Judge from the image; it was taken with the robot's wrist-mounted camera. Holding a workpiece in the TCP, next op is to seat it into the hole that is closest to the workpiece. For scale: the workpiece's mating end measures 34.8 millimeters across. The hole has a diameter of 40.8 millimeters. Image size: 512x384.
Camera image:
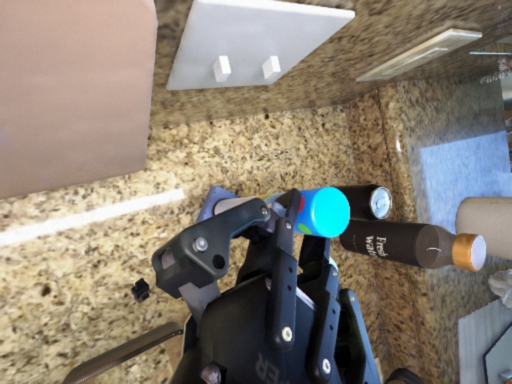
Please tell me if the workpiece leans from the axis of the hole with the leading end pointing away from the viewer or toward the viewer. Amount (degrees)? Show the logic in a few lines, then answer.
Leading end at [225, 211]
50 mm back along its center line: [237, 211]
If it were straight, that would be at [238, 213]
The difference has a component of 1.8 px toward the viewer
At about 0.71 px/mm, that's 1.8 / 0.71 = 2.5 mm
Its rear end leans asin(2.5 / 50) = 3° that way, so its leading end points away from the viewer
Final answer: Away, 3°

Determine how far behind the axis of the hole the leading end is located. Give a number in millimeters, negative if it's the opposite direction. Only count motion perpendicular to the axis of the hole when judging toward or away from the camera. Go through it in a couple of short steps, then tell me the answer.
Leading end at [225, 211], hole at [225, 212]
Gap along the axis ≈ 11.7 mm
Pushed straight in, it lands at [222, 210]
Its miss has a component of 3.0 px toward the viewer
Scale that way ≈ 0.61 px/mm
Offset = 3.0 / 0.61 = 4.9 mm
Final answer: -4.9

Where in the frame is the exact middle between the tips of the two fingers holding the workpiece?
[302, 212]

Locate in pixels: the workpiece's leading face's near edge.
[214, 209]

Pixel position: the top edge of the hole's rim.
[227, 199]

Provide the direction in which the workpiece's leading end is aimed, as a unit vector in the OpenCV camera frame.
[-0.43, 0.08, 0.90]
